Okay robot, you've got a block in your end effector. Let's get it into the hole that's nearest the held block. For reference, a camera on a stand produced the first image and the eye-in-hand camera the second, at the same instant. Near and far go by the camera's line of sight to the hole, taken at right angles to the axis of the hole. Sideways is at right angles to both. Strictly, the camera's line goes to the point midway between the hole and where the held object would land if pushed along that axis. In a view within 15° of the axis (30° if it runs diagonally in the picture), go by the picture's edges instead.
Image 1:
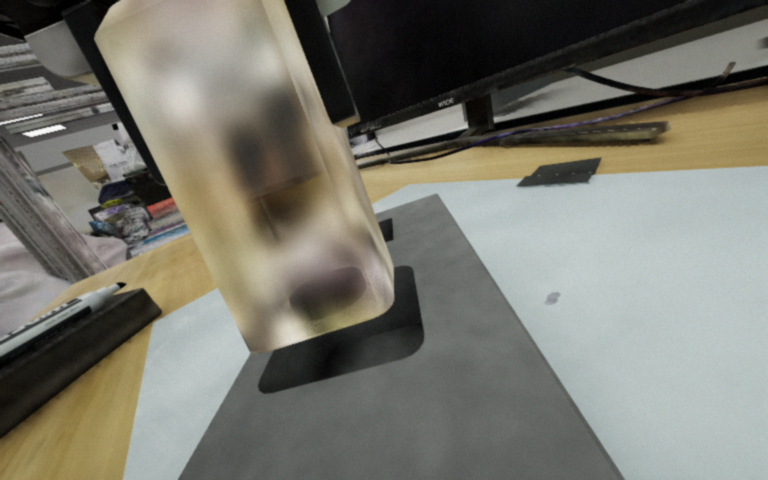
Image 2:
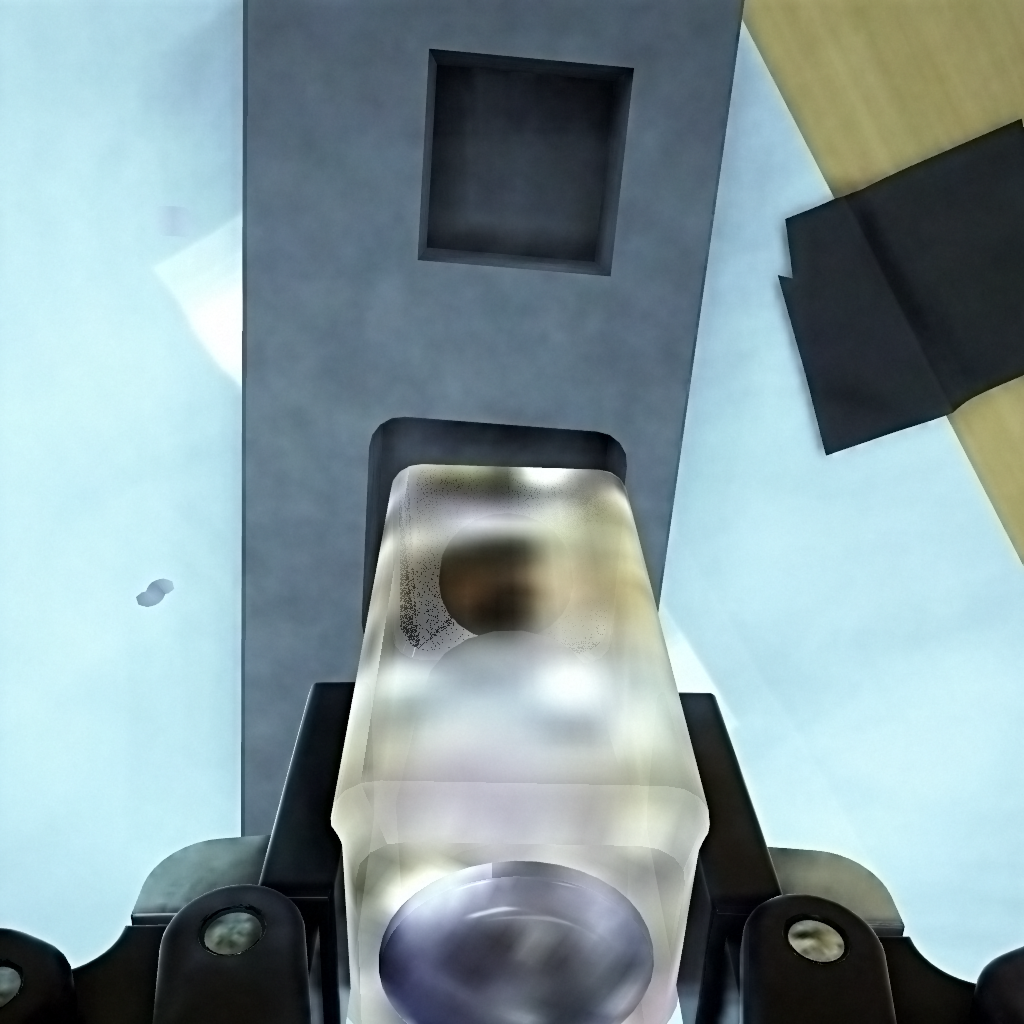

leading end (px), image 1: [333, 303]
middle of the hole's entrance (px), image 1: [346, 317]
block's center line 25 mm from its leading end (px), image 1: [300, 223]
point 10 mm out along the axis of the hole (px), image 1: [333, 289]
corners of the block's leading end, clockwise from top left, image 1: [294, 296], [394, 263], [395, 313], [243, 361]
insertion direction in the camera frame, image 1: [0.33, 0.87, 0.36]
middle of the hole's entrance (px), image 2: [491, 546]
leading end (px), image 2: [505, 566]
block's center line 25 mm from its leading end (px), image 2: [508, 654]
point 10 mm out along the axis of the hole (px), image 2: [491, 567]
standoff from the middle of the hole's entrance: 5 mm
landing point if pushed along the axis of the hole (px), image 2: [505, 556]
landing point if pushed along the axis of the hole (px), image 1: [339, 316]

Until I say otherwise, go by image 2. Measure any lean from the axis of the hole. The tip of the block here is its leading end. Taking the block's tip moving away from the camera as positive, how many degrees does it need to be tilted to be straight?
9.7°

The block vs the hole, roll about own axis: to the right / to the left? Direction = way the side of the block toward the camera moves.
left

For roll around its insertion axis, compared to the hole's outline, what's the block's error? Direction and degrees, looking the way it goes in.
Counterclockwise 2.6°

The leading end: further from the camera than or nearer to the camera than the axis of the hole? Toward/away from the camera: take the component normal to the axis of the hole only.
further

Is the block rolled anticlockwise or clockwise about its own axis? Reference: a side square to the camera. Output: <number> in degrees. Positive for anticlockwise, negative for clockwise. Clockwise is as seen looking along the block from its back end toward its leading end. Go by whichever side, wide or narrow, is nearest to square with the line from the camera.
-3.7
